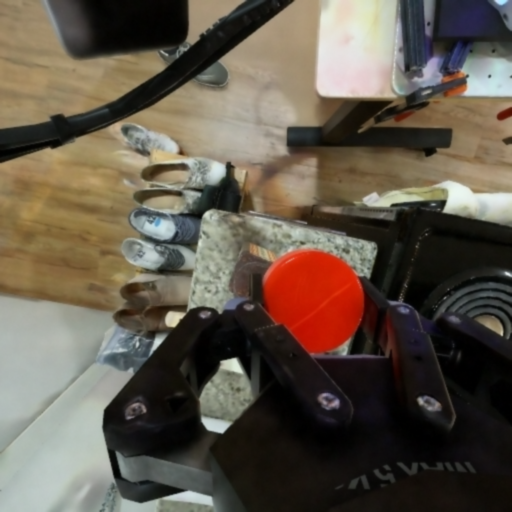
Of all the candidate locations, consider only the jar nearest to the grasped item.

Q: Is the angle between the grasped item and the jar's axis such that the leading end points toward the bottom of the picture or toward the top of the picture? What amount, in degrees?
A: 6° down
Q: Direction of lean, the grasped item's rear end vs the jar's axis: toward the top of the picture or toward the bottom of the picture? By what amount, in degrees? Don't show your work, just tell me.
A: 6° up
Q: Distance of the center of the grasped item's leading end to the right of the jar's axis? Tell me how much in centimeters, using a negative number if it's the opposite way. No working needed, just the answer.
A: 2.96
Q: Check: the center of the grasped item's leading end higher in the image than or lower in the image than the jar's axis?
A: Higher
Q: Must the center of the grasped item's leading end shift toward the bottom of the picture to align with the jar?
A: Yes
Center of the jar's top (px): [256, 289]
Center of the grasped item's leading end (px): [305, 295]
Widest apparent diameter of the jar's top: 47 px
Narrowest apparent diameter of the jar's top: 45 px
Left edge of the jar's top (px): [232, 289]
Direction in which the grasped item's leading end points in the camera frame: [0.00, -0.07, 1.00]
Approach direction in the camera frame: [0.00, -0.18, 0.98]
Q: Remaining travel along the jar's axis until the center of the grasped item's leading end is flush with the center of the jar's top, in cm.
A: Unclear from this far: about 12.10 to 15.20 cm. A closer look would help.
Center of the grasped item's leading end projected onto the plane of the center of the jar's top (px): [284, 256]
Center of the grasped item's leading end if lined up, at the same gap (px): [256, 350]
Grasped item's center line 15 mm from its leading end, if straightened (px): [310, 303]
